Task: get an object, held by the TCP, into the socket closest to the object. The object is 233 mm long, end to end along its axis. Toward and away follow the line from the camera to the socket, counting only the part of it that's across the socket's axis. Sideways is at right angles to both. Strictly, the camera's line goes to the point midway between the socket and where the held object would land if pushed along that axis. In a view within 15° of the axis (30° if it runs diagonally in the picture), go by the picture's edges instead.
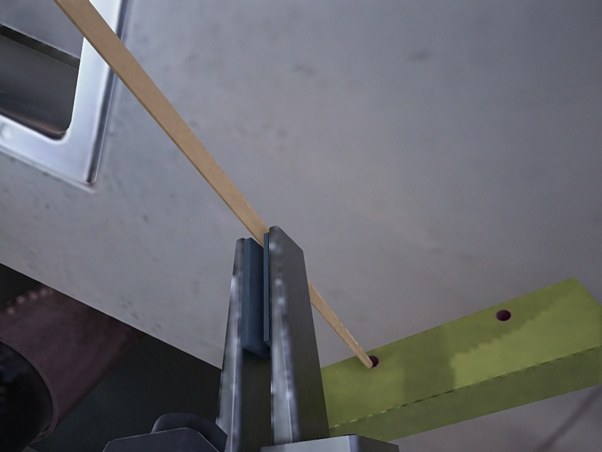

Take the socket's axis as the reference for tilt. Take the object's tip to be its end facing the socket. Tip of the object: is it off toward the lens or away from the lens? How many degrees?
Away from the lens, 8.9°
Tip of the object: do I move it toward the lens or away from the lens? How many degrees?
Toward the lens, 8.9°
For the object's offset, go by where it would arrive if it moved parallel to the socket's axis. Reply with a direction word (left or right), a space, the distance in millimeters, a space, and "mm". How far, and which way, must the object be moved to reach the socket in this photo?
right 2.6 mm
